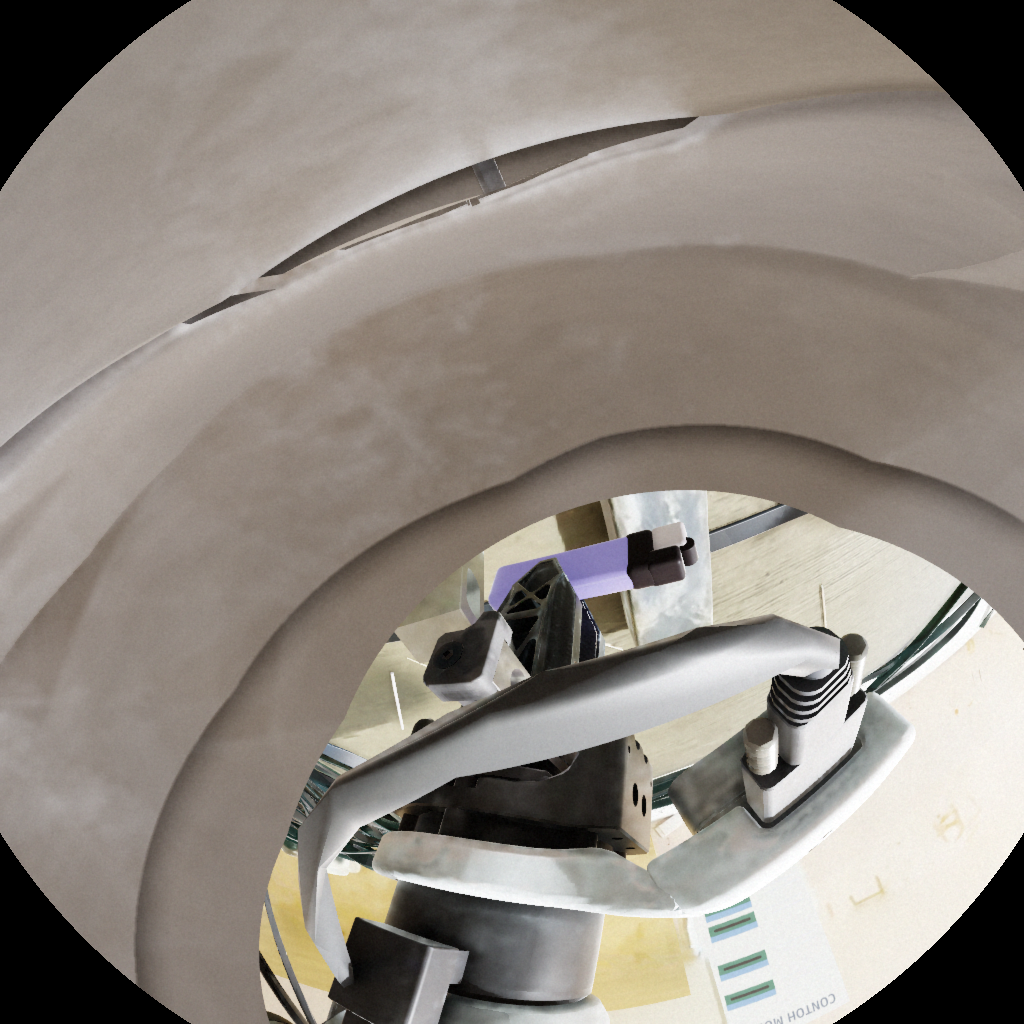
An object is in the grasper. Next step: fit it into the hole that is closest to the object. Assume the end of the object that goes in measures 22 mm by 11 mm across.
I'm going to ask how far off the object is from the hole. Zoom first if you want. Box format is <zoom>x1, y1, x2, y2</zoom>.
<zoom>400, 460, 690, 750</zoom>
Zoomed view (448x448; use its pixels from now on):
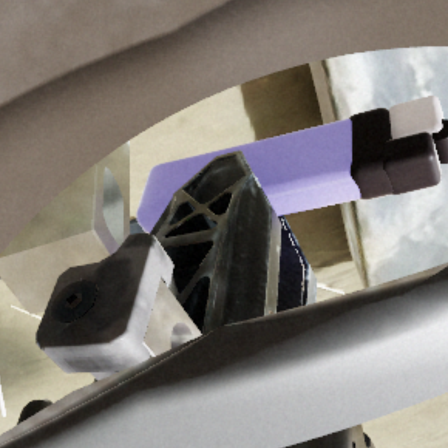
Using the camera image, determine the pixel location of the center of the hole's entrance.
[113, 205]
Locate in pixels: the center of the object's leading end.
[147, 202]
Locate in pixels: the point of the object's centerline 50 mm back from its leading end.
[323, 164]
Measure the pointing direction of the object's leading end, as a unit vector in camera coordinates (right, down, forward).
[-0.87, 0.25, 0.41]
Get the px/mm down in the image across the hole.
3.8
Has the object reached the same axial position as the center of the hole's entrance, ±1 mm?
No
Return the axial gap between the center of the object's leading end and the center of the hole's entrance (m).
0.0066 m
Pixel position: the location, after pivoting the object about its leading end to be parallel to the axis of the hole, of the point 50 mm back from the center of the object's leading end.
[321, 141]
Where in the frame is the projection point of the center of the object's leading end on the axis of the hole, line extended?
[136, 198]
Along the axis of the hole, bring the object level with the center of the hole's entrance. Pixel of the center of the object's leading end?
[125, 209]
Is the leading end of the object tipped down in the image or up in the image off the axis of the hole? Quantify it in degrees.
Up, 6 deg
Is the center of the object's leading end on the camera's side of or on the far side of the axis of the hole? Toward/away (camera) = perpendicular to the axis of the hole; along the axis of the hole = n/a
Far side
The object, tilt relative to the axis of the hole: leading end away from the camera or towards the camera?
Away
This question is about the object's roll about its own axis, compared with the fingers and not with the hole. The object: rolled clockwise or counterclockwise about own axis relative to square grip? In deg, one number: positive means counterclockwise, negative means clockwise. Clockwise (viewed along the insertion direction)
2
